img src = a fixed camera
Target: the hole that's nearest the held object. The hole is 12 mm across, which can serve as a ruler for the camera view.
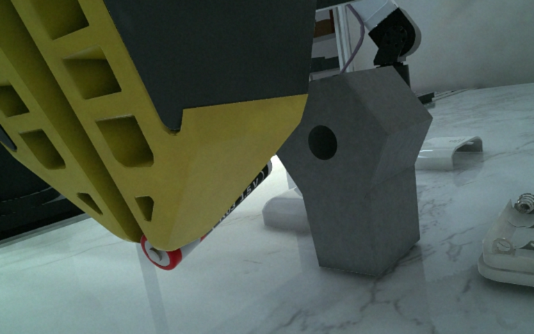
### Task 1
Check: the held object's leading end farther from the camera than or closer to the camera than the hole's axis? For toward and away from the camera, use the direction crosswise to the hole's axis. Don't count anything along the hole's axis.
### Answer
farther

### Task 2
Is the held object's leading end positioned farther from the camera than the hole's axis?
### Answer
yes

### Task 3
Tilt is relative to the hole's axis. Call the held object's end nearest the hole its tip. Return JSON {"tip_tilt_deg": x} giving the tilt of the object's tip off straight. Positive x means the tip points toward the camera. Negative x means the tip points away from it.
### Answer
{"tip_tilt_deg": -5}

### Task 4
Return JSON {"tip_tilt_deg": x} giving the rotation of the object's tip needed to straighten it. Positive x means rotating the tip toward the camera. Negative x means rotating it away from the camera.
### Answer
{"tip_tilt_deg": 5}

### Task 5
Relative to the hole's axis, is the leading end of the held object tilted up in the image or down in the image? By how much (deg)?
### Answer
16° up

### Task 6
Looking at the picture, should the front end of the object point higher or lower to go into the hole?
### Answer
lower

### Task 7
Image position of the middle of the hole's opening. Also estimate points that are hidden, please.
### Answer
(322, 142)

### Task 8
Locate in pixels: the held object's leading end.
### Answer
(258, 161)

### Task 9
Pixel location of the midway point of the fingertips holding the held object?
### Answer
(172, 251)

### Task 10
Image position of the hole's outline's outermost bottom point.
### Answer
(327, 159)

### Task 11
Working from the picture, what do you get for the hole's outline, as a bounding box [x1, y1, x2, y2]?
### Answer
[308, 125, 337, 160]

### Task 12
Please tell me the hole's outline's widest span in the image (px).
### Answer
35

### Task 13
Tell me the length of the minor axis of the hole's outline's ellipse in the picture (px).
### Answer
28

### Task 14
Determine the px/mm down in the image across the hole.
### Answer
3.0

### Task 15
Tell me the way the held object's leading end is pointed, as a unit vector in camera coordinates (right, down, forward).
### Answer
[0.50, -0.48, 0.72]

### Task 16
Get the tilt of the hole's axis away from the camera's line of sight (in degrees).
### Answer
38

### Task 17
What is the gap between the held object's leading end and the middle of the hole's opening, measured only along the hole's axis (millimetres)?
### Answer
27.9

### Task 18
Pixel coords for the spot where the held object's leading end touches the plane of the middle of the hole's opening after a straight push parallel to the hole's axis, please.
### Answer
(314, 142)

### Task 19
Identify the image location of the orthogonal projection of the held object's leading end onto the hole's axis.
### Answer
(266, 161)

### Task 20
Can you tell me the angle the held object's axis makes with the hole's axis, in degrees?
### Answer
17
